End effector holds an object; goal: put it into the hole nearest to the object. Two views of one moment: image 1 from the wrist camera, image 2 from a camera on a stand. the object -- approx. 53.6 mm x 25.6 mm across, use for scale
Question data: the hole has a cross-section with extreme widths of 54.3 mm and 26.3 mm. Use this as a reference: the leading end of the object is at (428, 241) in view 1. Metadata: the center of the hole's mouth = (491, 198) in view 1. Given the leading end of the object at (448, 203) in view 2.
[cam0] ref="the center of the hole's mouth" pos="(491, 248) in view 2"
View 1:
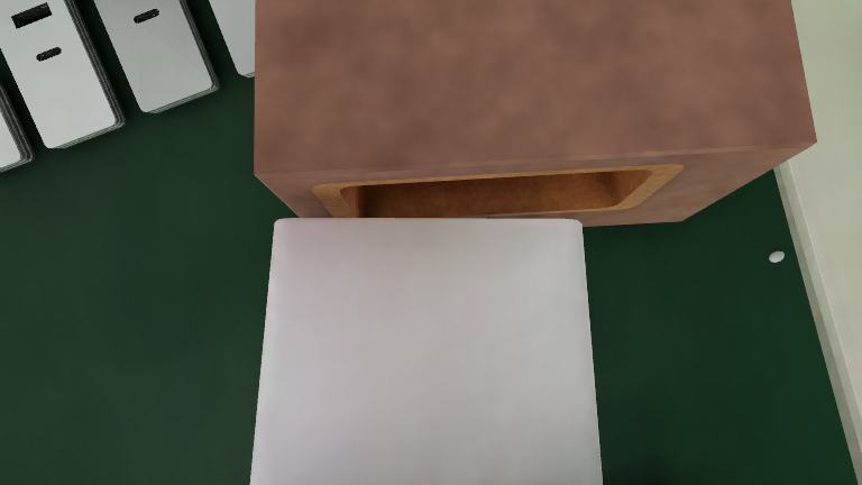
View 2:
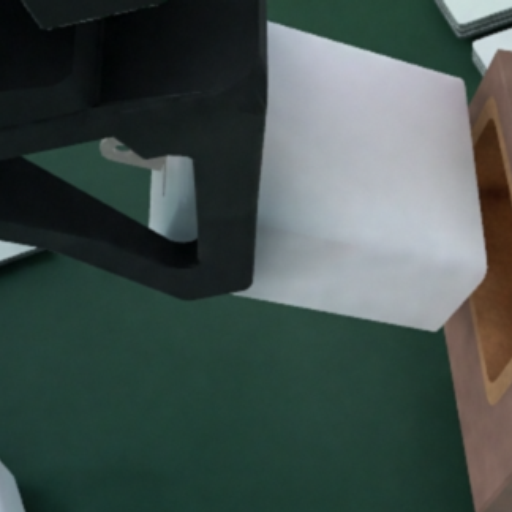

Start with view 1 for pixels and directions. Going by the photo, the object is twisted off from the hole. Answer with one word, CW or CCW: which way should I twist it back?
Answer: CCW
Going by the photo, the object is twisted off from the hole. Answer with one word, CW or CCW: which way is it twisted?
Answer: CW
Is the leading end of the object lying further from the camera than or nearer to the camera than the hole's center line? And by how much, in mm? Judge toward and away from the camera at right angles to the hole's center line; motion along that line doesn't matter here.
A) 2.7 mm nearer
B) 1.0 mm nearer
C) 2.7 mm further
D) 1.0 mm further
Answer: D
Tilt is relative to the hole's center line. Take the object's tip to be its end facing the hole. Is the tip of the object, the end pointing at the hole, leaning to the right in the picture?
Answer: Yes
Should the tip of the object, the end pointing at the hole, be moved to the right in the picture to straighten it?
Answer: No
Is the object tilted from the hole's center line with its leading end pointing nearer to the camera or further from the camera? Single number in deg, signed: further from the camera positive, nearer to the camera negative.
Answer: +7
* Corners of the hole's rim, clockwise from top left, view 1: (336, 186), (659, 168), (615, 207), (359, 221)
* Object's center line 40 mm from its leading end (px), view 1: (427, 465)
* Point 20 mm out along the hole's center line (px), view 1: (498, 303)
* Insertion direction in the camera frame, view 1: [-0.05, -0.98, 0.19]
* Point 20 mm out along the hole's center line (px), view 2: (403, 240)
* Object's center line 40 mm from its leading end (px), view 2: (274, 161)
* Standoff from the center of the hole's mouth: 7.4 mm
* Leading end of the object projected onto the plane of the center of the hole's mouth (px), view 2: (479, 207)
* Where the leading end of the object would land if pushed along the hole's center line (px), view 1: (426, 203)
